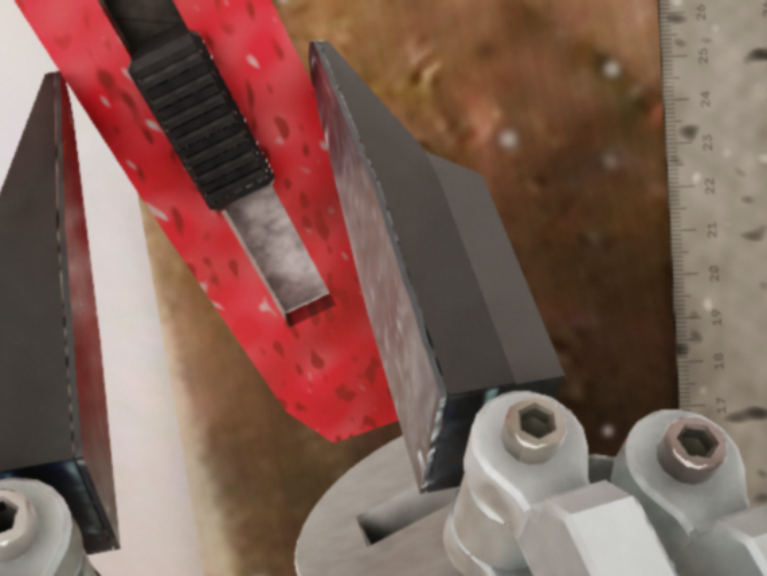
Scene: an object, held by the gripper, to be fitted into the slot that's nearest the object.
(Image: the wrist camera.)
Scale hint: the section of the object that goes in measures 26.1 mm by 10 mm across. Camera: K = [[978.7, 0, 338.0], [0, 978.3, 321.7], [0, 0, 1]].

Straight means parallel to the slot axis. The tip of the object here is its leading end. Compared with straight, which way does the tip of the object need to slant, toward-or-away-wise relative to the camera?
Toward the camera
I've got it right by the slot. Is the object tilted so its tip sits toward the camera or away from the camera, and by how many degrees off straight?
Tip away from the camera, 18°
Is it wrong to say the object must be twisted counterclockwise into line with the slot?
No
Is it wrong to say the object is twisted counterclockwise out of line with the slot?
Yes
